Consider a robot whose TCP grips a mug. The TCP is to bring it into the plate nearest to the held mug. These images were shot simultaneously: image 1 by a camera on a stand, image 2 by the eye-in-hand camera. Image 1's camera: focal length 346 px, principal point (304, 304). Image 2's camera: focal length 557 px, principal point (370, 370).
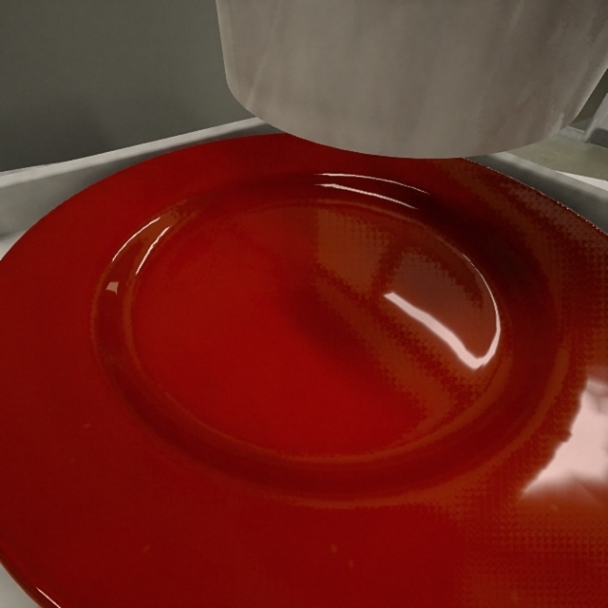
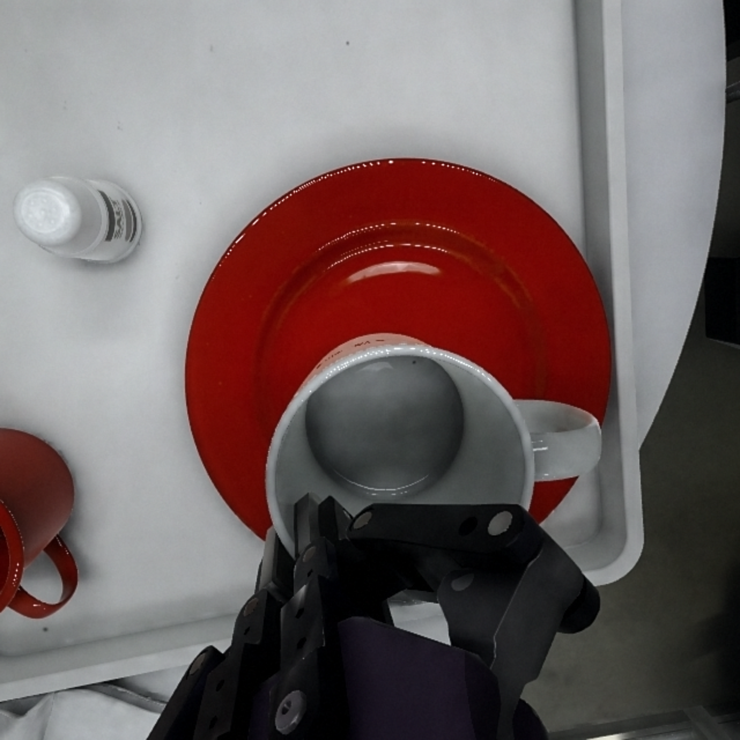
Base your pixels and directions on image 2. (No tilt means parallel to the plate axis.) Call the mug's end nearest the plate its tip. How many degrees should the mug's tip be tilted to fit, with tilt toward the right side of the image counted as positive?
-5°
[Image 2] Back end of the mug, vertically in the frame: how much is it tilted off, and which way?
5°, up
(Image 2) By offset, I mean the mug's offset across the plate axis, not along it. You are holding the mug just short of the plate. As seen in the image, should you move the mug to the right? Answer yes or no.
Yes
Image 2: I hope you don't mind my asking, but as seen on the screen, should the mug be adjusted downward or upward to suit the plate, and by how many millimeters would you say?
Upward, 3.3 mm
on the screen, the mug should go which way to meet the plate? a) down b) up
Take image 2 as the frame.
b
